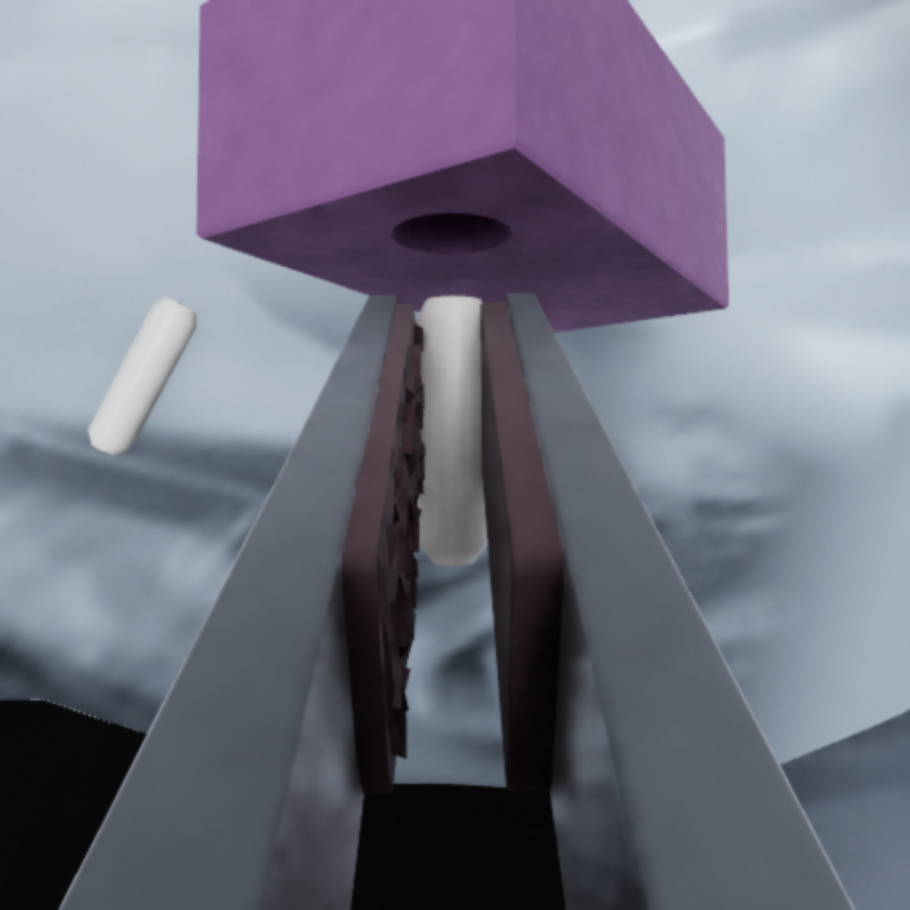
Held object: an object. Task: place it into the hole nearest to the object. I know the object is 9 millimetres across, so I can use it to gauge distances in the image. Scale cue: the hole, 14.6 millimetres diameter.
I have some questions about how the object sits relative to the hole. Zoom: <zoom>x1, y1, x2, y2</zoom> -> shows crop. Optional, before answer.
<zoom>260, 100, 660, 500</zoom>
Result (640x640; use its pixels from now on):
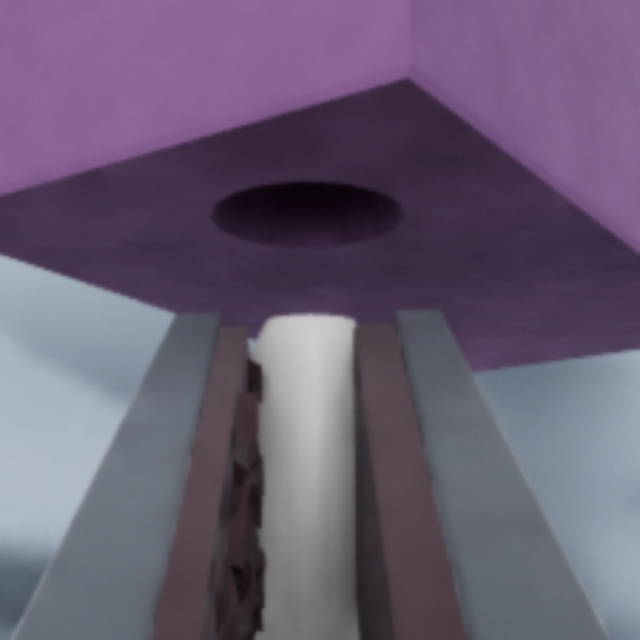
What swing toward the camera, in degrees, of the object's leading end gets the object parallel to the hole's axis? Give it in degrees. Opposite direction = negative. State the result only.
-7
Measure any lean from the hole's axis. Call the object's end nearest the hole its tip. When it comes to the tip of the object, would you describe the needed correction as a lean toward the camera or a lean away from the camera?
Away
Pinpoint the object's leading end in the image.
(310, 314)
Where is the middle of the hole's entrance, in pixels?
(307, 217)
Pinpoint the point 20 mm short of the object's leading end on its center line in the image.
(310, 576)
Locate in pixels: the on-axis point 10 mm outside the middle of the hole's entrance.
(308, 345)
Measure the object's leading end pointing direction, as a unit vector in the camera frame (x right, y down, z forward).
[0.00, -1.00, -0.05]
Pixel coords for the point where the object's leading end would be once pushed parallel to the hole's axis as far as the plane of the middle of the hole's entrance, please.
(310, 217)
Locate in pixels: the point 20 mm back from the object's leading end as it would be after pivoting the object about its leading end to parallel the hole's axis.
(311, 576)
